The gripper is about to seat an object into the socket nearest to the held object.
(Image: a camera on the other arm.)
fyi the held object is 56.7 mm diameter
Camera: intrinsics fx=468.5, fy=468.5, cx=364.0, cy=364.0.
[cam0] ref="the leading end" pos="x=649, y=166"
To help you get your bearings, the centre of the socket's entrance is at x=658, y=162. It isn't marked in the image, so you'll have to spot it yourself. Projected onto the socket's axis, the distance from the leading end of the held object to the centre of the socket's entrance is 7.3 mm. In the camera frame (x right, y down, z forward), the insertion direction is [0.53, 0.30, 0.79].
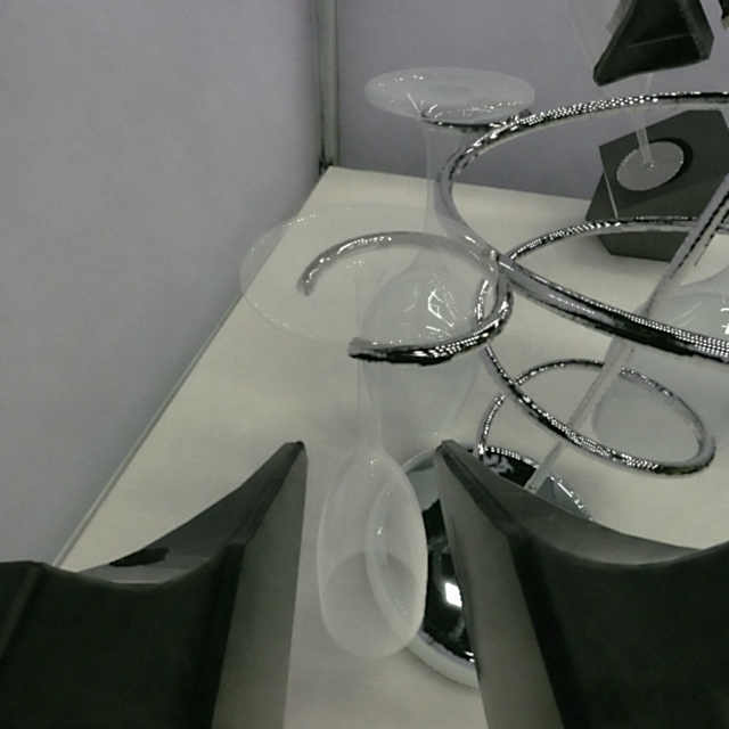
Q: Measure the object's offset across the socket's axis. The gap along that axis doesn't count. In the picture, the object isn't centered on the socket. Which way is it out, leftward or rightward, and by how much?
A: Leftward, 8 mm
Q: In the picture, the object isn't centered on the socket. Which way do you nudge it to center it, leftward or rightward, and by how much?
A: Rightward, 8 mm
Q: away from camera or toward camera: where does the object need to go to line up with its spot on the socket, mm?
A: away from camera, 8 mm
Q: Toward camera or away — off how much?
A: 8 mm toward the camera.
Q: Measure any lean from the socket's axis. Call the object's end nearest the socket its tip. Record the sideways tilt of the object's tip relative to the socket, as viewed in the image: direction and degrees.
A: Right, 5°
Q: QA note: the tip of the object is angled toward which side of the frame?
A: Right
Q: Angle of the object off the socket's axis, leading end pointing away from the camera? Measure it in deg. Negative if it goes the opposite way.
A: -5
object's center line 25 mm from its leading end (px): x=644, y=149
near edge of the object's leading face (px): x=650, y=189
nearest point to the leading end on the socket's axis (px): x=658, y=157
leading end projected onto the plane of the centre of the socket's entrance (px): x=649, y=171
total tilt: 7°
